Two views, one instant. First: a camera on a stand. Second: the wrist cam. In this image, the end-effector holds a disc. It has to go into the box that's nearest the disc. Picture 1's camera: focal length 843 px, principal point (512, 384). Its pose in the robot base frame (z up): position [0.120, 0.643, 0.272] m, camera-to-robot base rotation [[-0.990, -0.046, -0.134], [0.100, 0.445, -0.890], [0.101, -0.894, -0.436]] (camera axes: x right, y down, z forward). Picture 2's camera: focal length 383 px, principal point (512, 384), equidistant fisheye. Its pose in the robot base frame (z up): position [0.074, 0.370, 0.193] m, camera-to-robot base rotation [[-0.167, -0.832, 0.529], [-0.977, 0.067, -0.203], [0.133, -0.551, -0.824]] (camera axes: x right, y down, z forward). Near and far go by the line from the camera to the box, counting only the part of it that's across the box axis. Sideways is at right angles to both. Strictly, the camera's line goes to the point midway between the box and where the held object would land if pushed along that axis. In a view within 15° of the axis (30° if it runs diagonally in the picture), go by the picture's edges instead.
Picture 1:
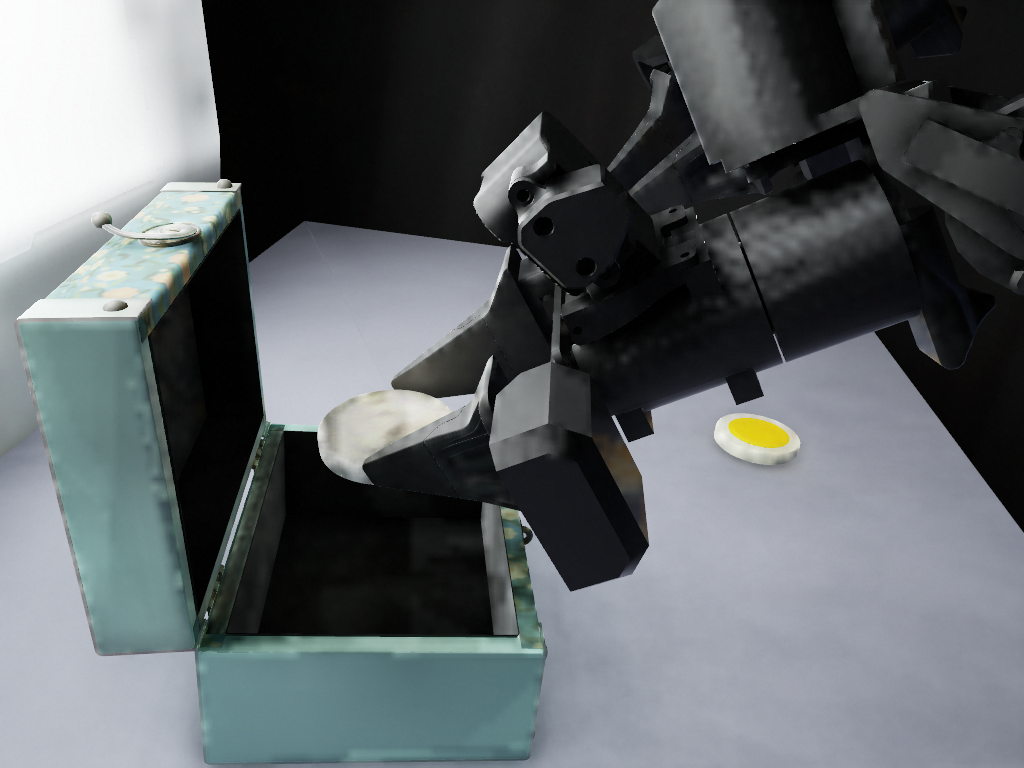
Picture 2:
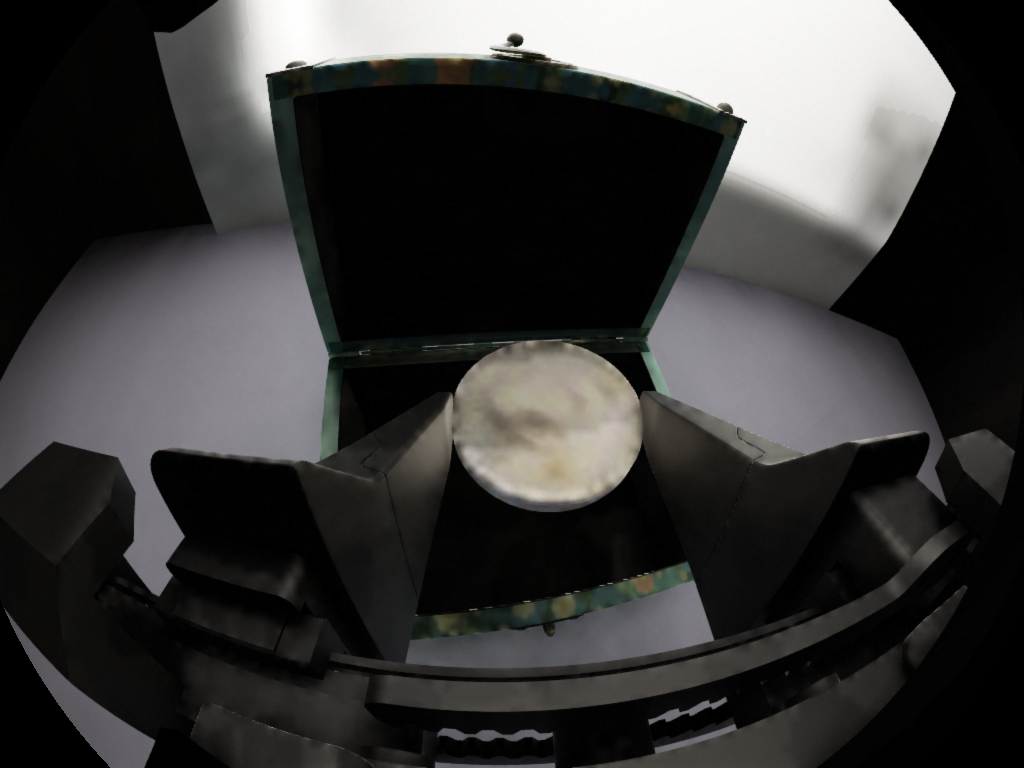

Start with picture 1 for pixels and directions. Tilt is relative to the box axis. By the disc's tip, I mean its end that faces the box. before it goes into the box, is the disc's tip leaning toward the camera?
no

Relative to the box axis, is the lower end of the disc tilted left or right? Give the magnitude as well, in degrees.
6° right
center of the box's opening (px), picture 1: (383, 517)
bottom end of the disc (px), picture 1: (389, 443)
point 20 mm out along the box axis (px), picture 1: (384, 478)
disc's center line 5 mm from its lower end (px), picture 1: (388, 433)
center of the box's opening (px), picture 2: (522, 465)
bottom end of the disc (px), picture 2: (546, 425)
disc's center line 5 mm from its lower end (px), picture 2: (548, 416)
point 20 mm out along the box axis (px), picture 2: (531, 444)
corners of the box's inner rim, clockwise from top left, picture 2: (343, 369), (640, 352), (711, 552), (342, 618)
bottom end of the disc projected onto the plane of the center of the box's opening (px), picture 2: (526, 468)
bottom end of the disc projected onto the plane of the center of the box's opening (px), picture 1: (386, 515)
